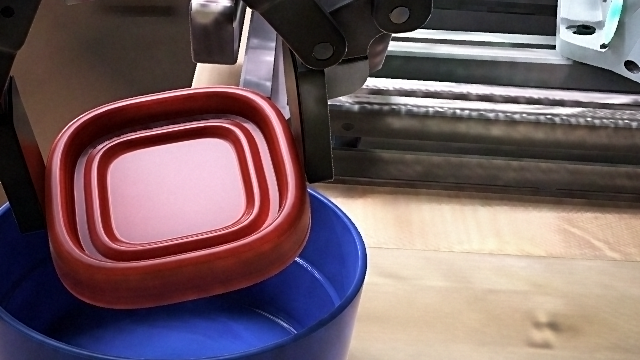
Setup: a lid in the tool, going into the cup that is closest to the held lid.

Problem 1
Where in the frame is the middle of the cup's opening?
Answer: [173, 244]
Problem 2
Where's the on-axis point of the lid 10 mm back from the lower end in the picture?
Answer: [167, 173]
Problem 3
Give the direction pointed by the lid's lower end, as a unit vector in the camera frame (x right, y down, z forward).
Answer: [0.05, 0.69, 0.72]
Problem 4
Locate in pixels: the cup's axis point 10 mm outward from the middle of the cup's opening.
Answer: [174, 212]
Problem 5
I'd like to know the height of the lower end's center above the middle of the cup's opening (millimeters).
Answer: 14.9 mm
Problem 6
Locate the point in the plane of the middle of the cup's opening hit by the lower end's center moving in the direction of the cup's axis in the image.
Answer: [173, 246]
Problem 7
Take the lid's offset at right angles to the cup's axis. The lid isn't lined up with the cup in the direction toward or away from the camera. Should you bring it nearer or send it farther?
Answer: Farther
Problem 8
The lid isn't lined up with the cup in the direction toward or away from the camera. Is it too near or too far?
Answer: Too near
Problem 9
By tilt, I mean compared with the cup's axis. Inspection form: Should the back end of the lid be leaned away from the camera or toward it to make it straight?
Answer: The back end should be leaned 17.5° away from the camera.
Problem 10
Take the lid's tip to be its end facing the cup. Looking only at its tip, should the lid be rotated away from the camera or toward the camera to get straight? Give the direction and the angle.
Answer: Toward the camera, 17.5°
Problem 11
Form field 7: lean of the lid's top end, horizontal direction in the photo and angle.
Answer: Left, 8.5°
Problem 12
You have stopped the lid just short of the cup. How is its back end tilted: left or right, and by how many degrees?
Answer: Left, 8.5°
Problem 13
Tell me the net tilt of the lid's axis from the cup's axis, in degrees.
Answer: 19.3°
